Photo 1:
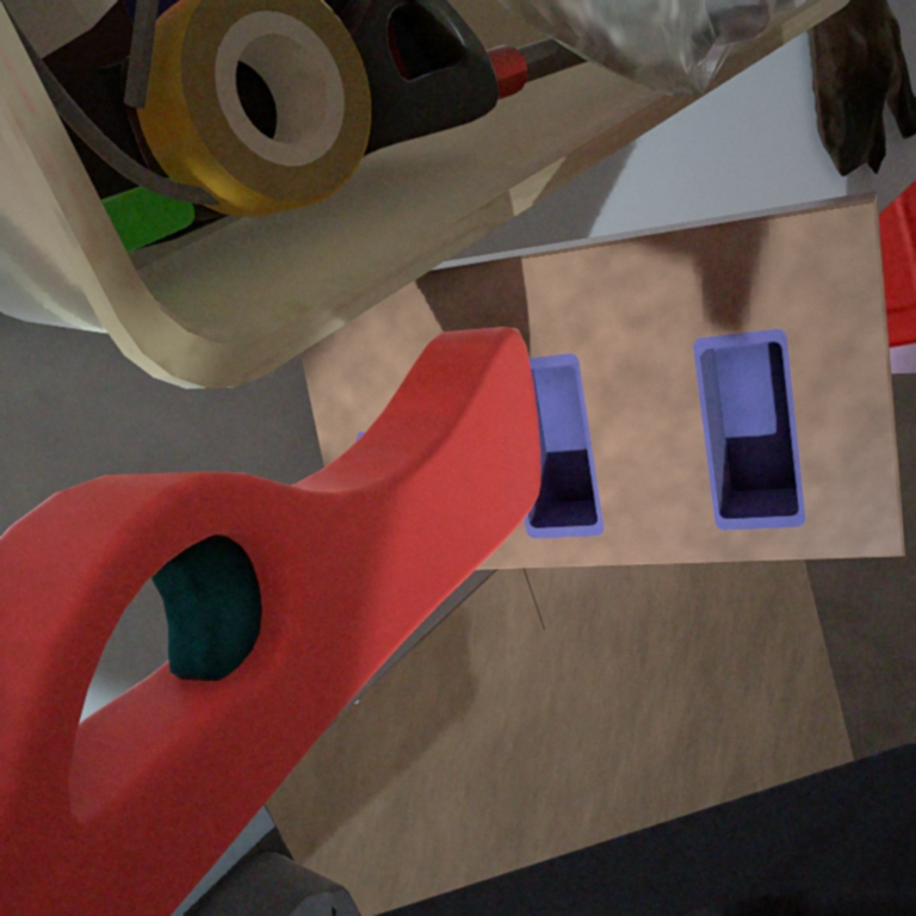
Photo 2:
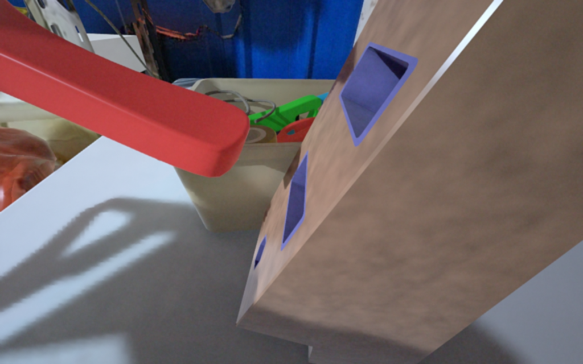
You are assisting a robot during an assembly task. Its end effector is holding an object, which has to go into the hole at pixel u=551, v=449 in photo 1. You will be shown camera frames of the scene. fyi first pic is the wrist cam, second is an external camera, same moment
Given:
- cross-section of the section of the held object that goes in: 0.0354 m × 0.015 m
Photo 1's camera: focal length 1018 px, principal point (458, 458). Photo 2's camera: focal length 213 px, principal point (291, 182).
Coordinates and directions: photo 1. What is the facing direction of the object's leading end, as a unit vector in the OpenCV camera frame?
[0.34, -0.28, 0.90]

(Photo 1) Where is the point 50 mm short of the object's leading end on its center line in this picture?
(402, 487)

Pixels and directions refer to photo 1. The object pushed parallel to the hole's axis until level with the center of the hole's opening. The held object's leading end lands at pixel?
(541, 382)

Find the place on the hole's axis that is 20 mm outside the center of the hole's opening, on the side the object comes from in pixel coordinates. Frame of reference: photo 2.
(246, 173)

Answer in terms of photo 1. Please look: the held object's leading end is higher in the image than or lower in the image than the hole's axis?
higher

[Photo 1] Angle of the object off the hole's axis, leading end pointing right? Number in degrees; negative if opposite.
-1.7

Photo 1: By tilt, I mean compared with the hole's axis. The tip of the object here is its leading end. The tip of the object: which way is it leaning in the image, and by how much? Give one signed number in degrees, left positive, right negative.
1.7°

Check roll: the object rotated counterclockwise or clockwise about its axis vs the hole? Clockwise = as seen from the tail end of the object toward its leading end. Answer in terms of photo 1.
clockwise

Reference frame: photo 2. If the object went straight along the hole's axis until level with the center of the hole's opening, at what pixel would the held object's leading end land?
(298, 171)

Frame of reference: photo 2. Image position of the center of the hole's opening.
(296, 193)

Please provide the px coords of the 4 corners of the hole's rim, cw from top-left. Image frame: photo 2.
(307, 153), (303, 215), (282, 245), (291, 180)

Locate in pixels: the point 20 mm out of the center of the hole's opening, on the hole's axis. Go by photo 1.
(523, 474)

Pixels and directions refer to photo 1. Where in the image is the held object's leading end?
(502, 409)

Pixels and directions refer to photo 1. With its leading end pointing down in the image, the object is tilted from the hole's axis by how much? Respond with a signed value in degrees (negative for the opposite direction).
-0.4

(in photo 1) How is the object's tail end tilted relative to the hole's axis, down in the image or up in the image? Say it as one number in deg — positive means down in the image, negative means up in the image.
0.4

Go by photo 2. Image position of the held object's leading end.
(242, 147)

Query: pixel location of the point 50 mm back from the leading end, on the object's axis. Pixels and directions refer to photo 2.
(113, 90)
